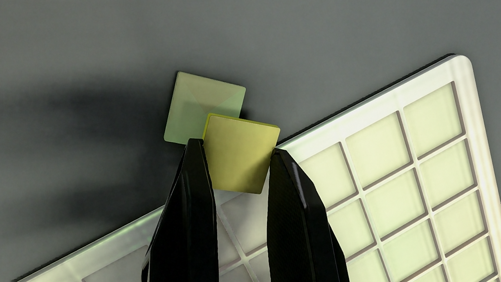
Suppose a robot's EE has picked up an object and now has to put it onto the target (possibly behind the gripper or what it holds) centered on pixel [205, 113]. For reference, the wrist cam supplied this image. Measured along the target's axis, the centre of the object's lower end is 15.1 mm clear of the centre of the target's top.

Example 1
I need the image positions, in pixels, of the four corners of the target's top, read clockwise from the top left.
(178, 71), (246, 87), (230, 152), (163, 140)
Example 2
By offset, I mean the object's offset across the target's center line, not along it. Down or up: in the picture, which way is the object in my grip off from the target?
down
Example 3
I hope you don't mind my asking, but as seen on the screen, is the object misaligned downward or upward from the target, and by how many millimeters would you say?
Downward, 12 mm
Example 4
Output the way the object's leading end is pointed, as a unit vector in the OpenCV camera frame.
[-0.30, -0.33, 0.89]
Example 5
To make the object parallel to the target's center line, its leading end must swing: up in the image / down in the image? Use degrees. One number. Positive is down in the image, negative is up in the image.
5
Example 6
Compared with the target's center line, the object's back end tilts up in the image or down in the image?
Down
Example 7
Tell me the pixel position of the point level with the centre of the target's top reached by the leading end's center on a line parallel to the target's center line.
(225, 143)
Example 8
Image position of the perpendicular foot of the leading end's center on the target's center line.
(213, 122)
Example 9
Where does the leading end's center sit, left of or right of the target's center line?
Right
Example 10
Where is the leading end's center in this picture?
(234, 153)
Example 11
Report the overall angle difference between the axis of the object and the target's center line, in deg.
5°
